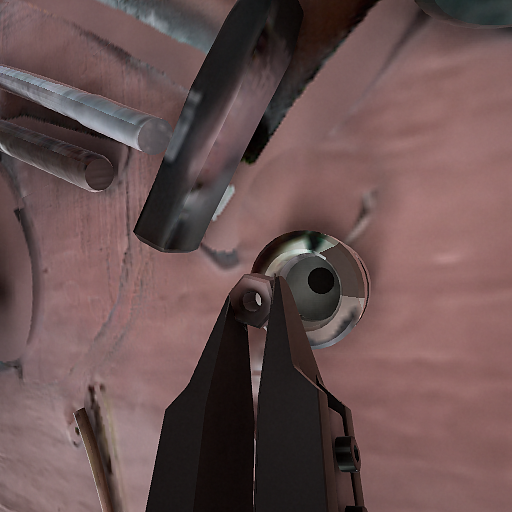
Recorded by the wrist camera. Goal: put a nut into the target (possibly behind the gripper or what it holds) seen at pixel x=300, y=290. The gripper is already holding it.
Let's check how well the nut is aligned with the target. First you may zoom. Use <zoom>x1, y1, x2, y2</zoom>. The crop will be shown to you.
<zoom>190, 200, 380, 390</zoom>
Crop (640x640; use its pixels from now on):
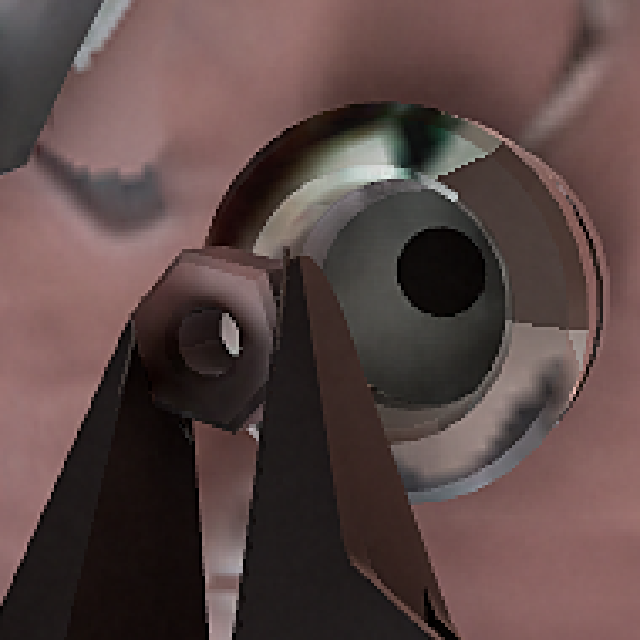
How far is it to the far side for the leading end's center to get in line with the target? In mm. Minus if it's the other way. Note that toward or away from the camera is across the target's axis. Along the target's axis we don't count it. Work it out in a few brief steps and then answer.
Leading end at [253, 328], target at [372, 303]
Gap along the axis ≈ 5.4 mm
Pushed straight in, it lands at [276, 321]
Its miss has a component of 96.7 px to the far side
Scale that way ≈ 9.76 px/mm
Offset = 96.7 / 9.76 = 9.9 mm
Final answer: -9.9
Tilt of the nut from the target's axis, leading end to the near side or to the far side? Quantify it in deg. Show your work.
Leading end at [253, 328]
10 mm back along its center line: [203, 341]
If it were straight, that would be at [203, 343]
The difference has a component of 0.7 px to the near side
At about 10.51 px/mm, that's 0.7 / 10.51 = 0.1 mm
Its rear end leans asin(0.1 / 10) = 1° that way, so its leading end points to the far side
Final answer: Far side, 1 deg
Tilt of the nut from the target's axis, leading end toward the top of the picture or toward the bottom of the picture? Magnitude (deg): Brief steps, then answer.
Leading end at [253, 328]
10 mm back along its center line: [203, 341]
If it were straight, that would be at [203, 343]
The difference has a component of 1.3 px toward the top of the picture
At about 12.08 px/mm, that's 1.3 / 12.08 = 0.1 mm
Its rear end leans asin(0.1 / 10) = 1° that way, so its leading end points toward the bottom of the picture
Final answer: Down, 1 deg
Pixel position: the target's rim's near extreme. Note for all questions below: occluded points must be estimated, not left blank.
[503, 263]
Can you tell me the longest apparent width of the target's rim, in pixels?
276 px
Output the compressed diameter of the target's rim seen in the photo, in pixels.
257 px
